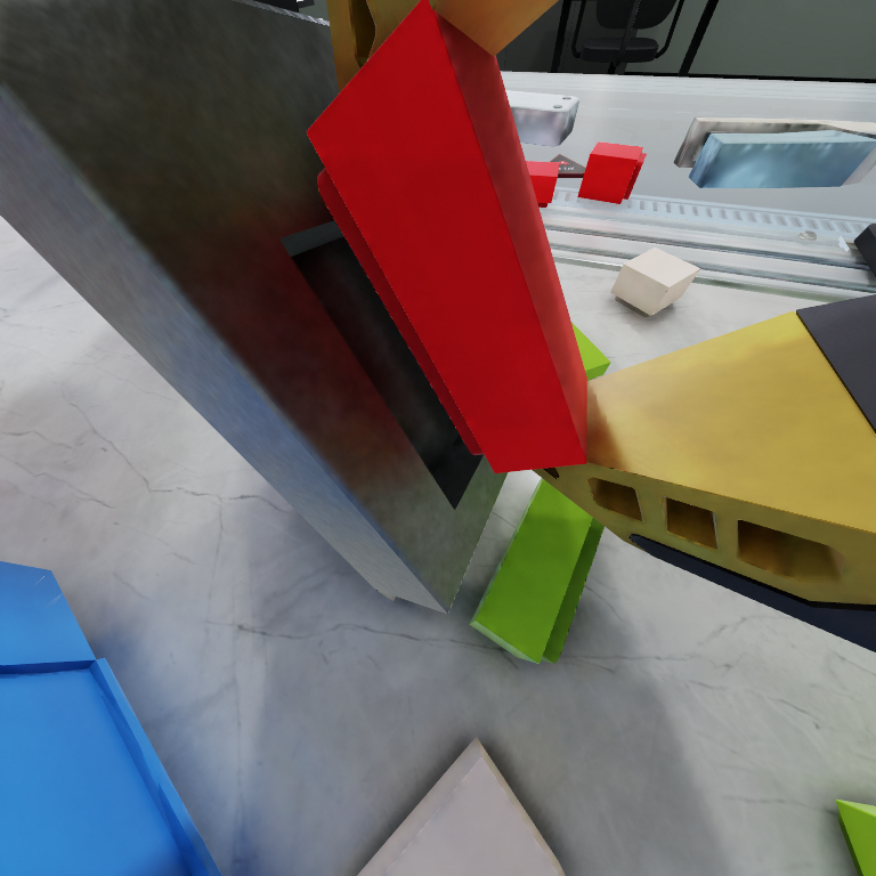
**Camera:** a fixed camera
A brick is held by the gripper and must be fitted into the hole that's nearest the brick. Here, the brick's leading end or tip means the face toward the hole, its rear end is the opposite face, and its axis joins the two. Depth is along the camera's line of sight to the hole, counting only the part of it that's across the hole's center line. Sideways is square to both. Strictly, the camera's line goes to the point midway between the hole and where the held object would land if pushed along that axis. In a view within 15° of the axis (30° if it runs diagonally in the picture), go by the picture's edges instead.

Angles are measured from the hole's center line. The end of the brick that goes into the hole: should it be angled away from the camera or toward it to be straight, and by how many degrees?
Away from the camera, 7°

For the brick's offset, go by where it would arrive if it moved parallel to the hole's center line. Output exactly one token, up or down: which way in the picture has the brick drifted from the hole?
up

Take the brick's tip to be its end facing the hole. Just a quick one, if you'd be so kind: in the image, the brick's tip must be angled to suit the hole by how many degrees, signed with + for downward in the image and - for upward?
-2°

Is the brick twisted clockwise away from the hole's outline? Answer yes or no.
No
